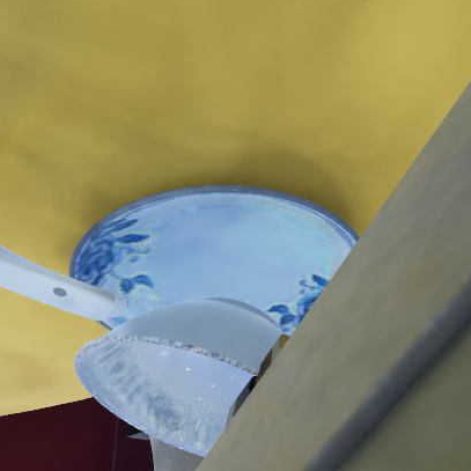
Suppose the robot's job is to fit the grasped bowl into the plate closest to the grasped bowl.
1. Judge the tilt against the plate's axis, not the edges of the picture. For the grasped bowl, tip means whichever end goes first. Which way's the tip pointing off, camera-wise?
Away from the camera.

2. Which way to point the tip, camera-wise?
Toward the camera.

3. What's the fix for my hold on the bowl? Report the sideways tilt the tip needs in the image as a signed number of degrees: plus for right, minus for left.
-20°

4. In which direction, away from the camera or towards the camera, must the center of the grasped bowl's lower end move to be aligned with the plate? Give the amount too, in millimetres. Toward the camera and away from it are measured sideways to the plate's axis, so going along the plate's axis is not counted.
away, 20.5 mm

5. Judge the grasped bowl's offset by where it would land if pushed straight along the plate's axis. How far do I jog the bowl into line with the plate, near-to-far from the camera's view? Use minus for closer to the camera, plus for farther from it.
+20.5 mm
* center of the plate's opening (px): (225, 299)
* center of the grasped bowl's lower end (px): (235, 331)
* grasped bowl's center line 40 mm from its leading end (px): (207, 402)
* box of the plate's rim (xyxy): [73, 193, 365, 355]
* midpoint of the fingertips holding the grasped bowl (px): (277, 379)
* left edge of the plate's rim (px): (82, 304)
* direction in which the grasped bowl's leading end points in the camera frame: [0.27, -0.78, 0.56]
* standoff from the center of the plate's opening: 31.2 mm
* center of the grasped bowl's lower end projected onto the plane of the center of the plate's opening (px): (233, 279)
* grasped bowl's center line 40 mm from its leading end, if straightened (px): (238, 410)
